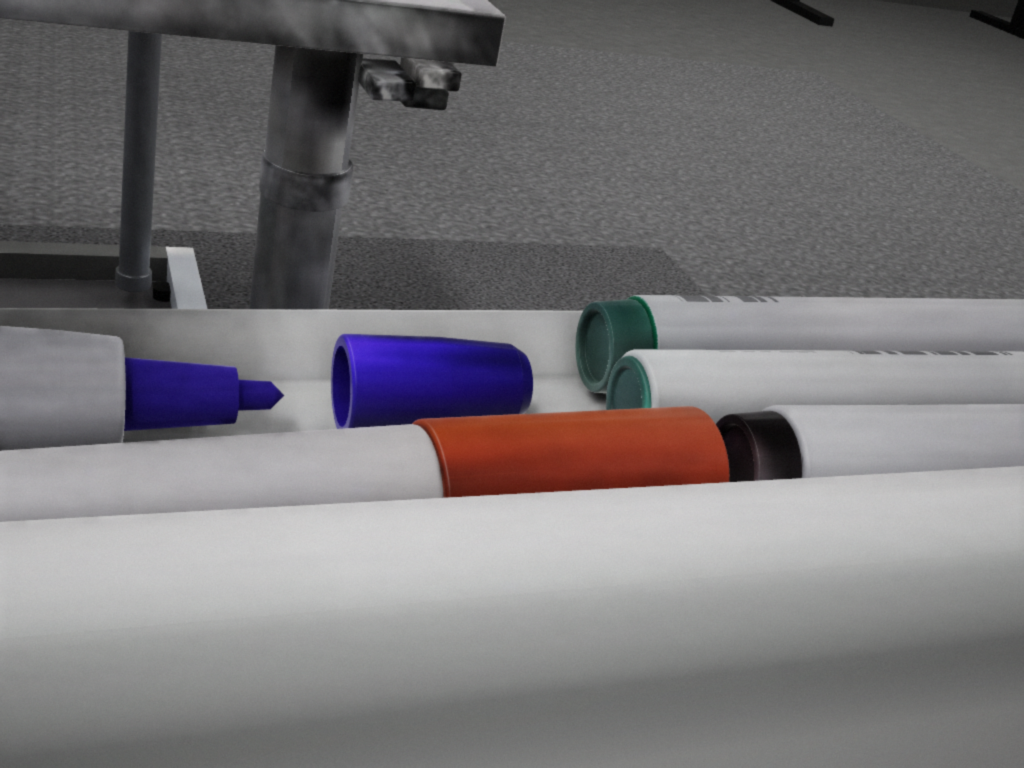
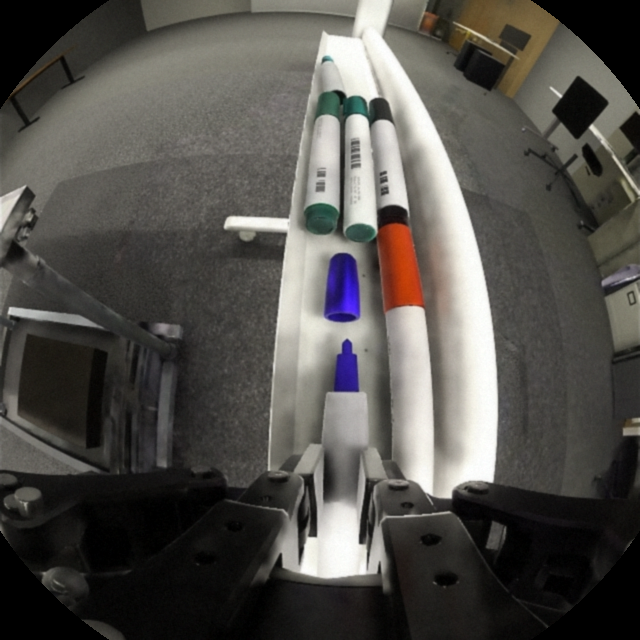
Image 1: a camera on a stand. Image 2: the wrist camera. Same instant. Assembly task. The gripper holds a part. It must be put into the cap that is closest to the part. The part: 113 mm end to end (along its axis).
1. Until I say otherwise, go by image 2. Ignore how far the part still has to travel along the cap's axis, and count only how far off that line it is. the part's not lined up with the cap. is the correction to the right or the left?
to the left

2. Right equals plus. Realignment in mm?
-2 mm

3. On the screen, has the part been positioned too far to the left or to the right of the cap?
It has been positioned too far to the right.

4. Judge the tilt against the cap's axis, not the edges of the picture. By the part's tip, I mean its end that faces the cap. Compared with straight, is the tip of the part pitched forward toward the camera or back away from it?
The tip is pitched back away from the camera.
